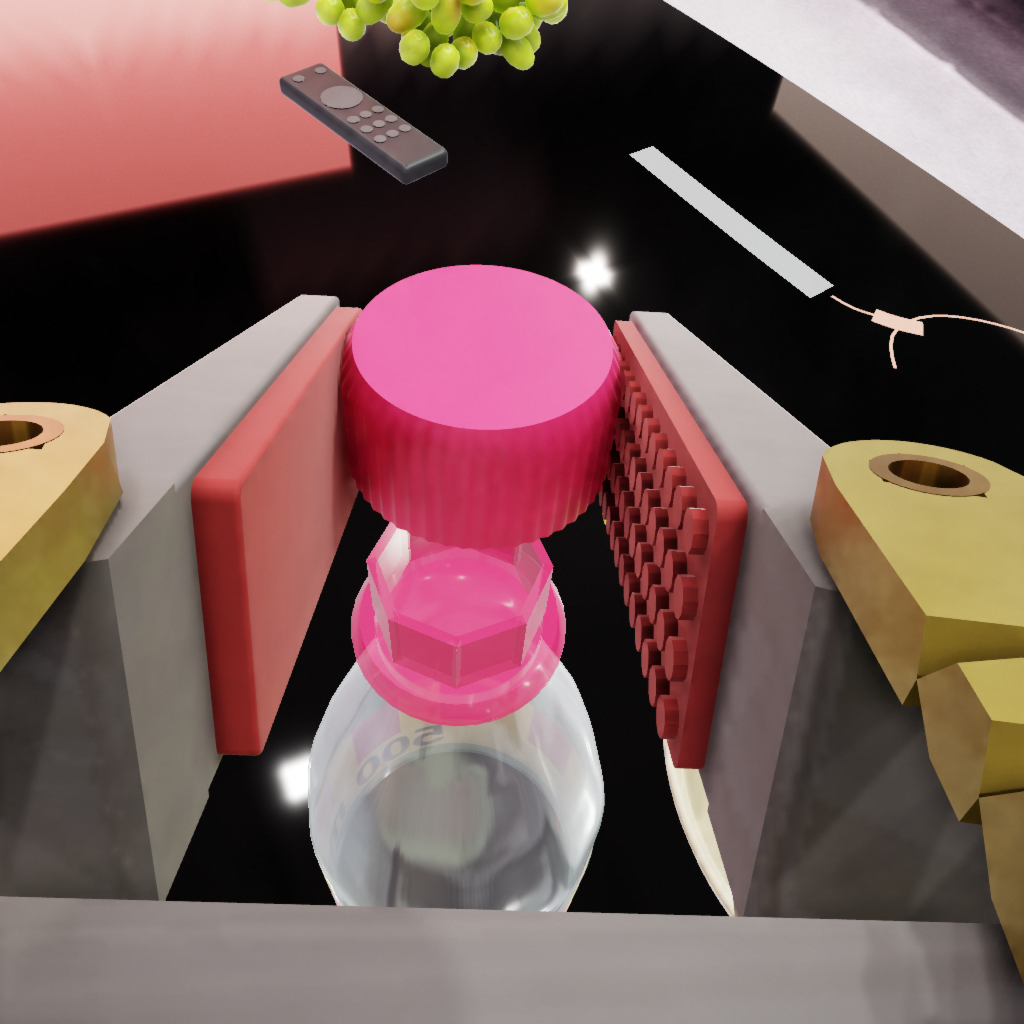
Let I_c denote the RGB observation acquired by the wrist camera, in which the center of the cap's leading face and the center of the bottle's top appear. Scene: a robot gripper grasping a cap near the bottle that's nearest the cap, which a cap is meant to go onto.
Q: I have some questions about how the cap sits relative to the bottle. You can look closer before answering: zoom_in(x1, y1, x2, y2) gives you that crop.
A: zoom_in(250, 270, 720, 740)
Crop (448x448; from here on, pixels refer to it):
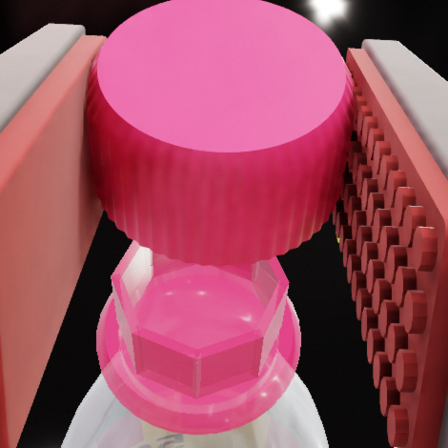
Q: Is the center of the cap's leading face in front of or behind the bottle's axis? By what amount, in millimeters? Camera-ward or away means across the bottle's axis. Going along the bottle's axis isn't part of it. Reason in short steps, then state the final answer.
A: Lower end at [218, 170], bottle at [200, 279]
Gap along the axis ≈ 21.0 mm
Pushed straight on, it lands at [214, 264]
Its miss has a component of 15.0 px away from the viewer
Scale that way ≈ 5.89 px/mm
Offset = 15.0 / 5.89 = 2.5 mm
=> Behind, 2.5 mm
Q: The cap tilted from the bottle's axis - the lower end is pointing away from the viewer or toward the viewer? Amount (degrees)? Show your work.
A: If it were straight, the cap would be seen about 40° from end-on
It's seen about 45° from end-on
Its top leans 45 - 40 = 5° away from the viewer, so its lower end points toward the viewer
=> Toward, 5 deg
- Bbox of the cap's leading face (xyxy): [94, 90, 340, 266]
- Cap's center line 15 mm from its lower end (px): [222, 73]
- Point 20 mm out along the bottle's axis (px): [202, 190]
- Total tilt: 5 deg
